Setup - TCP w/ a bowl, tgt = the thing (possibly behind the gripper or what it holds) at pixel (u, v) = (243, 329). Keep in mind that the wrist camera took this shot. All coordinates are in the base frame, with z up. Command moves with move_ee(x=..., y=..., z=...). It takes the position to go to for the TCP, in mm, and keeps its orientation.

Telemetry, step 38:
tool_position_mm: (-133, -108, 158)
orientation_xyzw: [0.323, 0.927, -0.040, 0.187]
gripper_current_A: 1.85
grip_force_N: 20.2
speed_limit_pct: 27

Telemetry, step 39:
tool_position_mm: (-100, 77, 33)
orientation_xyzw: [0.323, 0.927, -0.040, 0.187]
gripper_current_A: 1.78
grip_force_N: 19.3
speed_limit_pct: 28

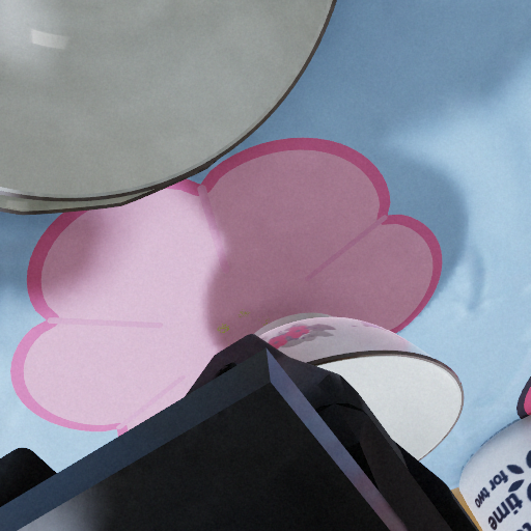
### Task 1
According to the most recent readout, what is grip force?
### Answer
19.3 N

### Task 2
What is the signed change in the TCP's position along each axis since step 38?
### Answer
(33, 185, -125)
